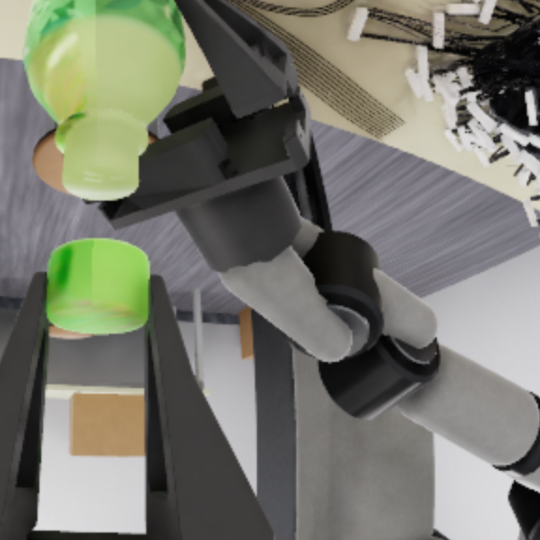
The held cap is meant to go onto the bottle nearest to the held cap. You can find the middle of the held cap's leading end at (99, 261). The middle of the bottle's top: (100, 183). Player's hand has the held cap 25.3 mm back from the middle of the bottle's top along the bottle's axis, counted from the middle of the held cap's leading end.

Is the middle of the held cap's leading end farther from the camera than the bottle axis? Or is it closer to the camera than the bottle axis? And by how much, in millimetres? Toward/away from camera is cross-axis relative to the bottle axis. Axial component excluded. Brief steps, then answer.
Leading end at (99, 261), bottle at (100, 183)
Gap along the axis ≈ 25.3 mm
Pushed straight on, it lands at (100, 188)
Its miss has a component of 5.3 px farther from the camera
Scale that way ≈ 1.59 px/mm
Offset = 5.3 / 1.59 = 3.3 mm
Final answer: farther, 3.3 mm
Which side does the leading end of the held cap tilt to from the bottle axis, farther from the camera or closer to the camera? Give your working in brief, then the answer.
If it were straight, the held cap would be seen about 68° from end-on
It's seen about 65° from end-on
Its back end leans 68 - 65 = 3° closer to the camera, so its leading end points farther from the camera
Final answer: farther
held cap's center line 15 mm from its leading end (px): (97, 308)
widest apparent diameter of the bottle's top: 77 px
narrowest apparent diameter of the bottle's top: 39 px
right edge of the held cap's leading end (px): (149, 262)
